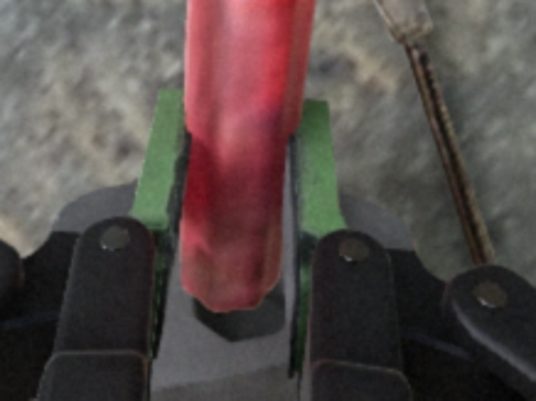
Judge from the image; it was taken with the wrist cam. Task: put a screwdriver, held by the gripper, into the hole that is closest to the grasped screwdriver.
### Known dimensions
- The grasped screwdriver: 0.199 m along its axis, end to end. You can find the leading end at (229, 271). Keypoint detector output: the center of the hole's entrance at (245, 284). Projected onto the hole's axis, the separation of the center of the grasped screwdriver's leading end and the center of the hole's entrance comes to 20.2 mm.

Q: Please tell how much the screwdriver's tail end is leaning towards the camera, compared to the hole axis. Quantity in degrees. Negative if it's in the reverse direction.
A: -2
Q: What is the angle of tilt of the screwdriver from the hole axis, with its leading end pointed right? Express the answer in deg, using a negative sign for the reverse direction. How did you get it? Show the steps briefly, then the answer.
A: Leading end at (229, 271)
50 mm back along its center line: (240, 101)
If it were straight, that would be at (204, 111)
The difference has a component of 36.7 px right
At about 5.08 px/mm, that's 36.7 / 5.08 = 7.2 mm
Its tail end leans asin(7.2 / 50) = 8° that way, so its leading end points left
=> -8
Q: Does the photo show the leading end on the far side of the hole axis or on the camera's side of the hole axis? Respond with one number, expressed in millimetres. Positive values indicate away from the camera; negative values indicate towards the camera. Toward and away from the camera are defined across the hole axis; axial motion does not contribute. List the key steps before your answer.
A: Leading end at (229, 271), hole at (245, 284)
Gap along the axis ≈ 20.2 mm
Pushed straight in, it lands at (236, 323)
Its miss has a component of 36.5 px towards the camera
Scale that way ≈ 3.79 px/mm
Offset = 36.5 / 3.79 = 9.6 mm
=> -9.6
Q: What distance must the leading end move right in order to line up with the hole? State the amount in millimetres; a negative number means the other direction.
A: +3.6
